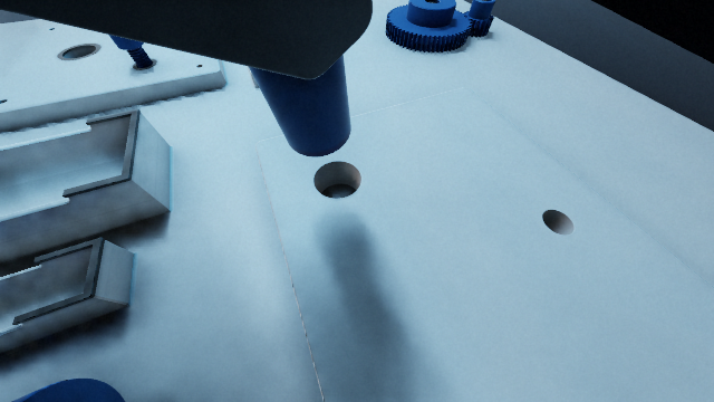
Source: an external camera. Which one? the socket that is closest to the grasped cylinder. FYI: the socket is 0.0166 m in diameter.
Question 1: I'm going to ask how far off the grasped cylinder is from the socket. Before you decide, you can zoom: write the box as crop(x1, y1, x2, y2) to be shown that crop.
crop(160, 40, 430, 310)
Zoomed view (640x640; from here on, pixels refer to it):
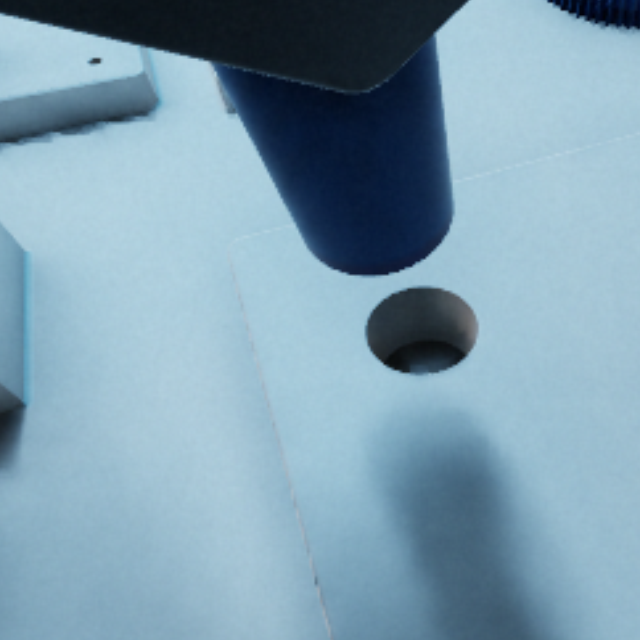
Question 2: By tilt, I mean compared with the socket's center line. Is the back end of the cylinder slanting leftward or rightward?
It slants leftward.
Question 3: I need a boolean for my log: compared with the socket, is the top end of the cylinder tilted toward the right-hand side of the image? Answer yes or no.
no
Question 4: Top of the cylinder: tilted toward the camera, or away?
Toward
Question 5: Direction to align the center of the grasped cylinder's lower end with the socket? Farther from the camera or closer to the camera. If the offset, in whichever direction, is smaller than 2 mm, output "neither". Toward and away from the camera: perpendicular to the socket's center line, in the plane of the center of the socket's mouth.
farther
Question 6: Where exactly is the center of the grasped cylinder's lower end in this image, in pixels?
[377, 214]
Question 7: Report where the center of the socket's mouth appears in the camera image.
[422, 327]
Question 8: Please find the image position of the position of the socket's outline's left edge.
[365, 334]
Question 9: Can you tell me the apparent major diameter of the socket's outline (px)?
112 px
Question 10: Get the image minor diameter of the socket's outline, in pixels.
86 px
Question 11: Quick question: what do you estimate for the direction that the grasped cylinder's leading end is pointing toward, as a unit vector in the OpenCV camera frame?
[0.05, 0.39, 0.92]
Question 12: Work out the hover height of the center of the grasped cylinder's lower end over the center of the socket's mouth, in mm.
27 mm
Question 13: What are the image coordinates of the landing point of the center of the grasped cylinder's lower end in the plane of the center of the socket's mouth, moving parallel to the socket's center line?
[401, 368]
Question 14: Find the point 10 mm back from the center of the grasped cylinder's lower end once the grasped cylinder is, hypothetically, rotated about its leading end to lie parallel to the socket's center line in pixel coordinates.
[362, 121]
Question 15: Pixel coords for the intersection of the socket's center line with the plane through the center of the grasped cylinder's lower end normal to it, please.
[407, 168]
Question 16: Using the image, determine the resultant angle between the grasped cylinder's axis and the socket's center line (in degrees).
11.1°
